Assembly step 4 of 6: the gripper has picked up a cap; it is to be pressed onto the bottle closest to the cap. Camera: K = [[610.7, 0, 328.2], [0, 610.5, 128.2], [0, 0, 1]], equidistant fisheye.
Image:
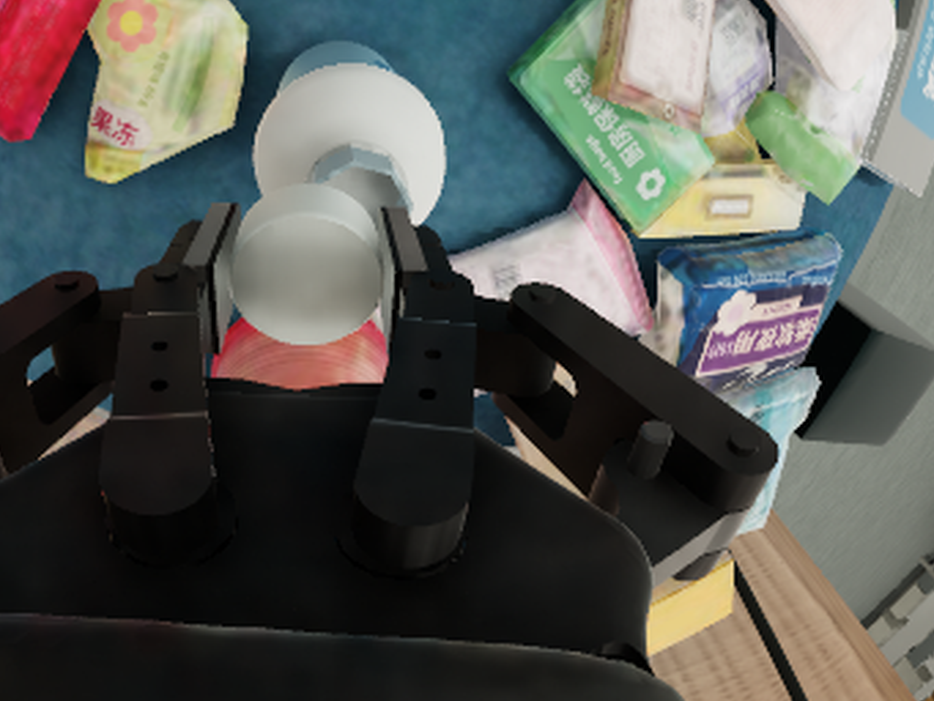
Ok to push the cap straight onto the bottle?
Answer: No. Shift the cap 14.4 mm to the right and 1.2 mm nearer to the camera. Then push it straight on.

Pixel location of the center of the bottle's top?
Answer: (359, 212)

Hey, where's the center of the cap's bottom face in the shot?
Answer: (307, 250)

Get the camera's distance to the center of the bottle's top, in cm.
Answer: 17.1 cm

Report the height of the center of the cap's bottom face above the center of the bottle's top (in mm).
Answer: 19.0 mm

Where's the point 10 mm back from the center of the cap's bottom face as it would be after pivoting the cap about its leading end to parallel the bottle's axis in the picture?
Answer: (307, 268)

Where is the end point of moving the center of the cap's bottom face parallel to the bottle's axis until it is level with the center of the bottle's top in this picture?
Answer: (308, 220)
